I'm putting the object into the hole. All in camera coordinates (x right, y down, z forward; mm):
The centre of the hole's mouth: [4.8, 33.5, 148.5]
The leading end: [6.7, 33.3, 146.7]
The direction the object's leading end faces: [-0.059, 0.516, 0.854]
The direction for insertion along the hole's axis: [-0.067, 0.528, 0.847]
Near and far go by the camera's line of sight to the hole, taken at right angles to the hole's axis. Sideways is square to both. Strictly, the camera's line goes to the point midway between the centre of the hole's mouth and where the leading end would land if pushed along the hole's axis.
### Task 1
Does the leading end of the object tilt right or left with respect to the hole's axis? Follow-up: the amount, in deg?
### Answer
0°
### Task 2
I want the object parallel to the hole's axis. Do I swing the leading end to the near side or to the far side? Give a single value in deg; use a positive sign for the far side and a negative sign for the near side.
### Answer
-1
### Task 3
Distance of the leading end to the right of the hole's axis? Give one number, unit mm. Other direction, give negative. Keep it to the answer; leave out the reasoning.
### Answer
2.0
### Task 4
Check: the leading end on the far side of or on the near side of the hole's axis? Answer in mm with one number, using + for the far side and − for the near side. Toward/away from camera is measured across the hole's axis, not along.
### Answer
-0.2
